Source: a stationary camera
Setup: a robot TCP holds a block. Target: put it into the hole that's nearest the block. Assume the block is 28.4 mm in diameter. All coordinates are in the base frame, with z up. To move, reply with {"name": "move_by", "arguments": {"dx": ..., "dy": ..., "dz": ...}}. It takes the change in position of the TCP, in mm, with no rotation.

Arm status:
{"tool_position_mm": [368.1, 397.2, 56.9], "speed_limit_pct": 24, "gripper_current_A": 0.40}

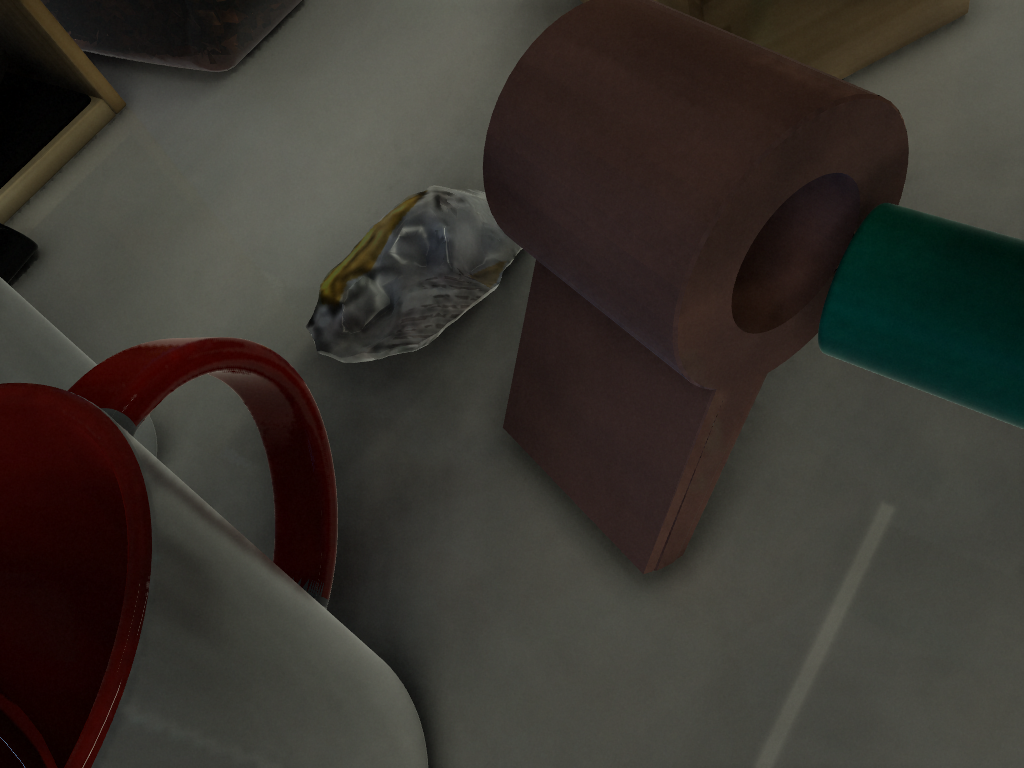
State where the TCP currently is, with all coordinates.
[368.1, 397.2, 56.9]
